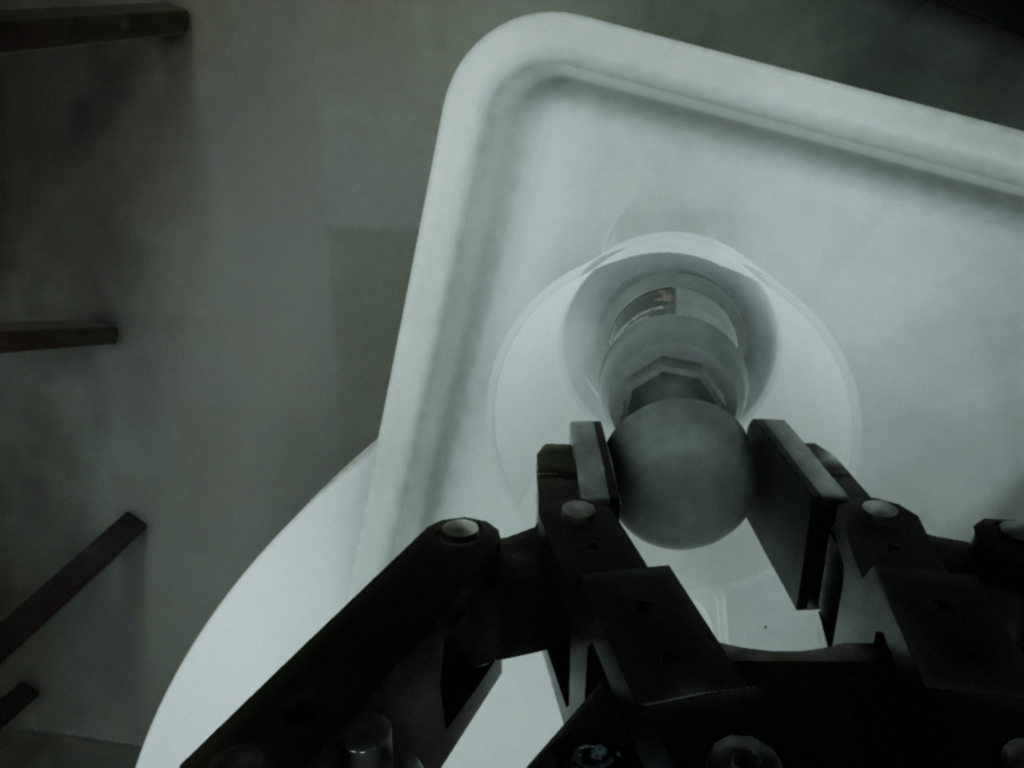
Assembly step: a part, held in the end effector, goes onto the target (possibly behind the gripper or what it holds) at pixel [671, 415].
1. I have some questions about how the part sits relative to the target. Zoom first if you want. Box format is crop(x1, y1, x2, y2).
crop(540, 310, 790, 560)
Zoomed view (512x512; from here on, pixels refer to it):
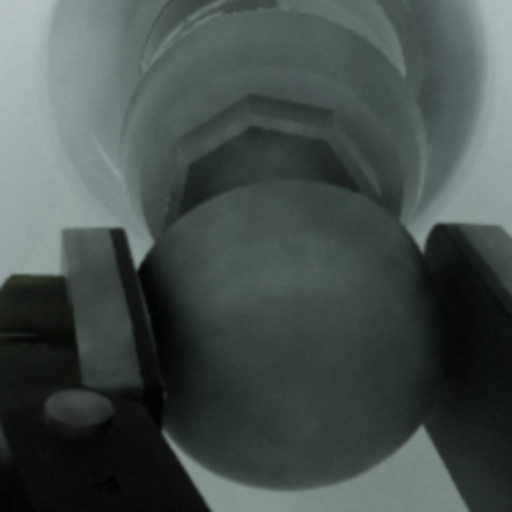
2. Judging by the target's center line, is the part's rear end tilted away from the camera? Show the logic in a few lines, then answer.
Leading end at (278, 318)
10 mm back along its center line: (296, 372)
If it were straight, that would be at (278, 359)
The difference has a component of 12.8 px away from the camera
At about 9.56 px/mm, that's 12.8 / 9.56 = 1.3 mm
Its rear end leans asin(1.3 / 10) = 7° that way, so its leading end points towards the camera
=> Yes
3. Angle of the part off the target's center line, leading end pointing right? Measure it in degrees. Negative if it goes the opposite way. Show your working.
Leading end at (278, 318)
10 mm back along its center line: (296, 372)
If it were straight, that would be at (278, 359)
The difference has a component of 18.3 px right
At about 10.69 px/mm, that's 18.3 / 10.69 = 1.7 mm
Its rear end leans asin(1.7 / 10) = 10° that way, so its leading end points left
=> -10
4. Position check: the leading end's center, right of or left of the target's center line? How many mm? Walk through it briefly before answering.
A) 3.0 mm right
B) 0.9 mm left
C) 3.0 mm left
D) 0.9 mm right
Leading end at (278, 318), target at (269, 216)
Gap along the axis ≈ 25.4 mm
Pushed straight on, it lands at (277, 230)
Its miss has a component of 8.2 px right
Scale that way ≈ 8.82 px/mm
Offset = 8.2 / 8.82 = 0.9 mm
=> D
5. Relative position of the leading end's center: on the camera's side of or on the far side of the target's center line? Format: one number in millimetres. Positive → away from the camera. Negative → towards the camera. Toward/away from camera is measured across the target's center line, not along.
+1.7
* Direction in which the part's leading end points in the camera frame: [0.01, -0.42, 0.91]
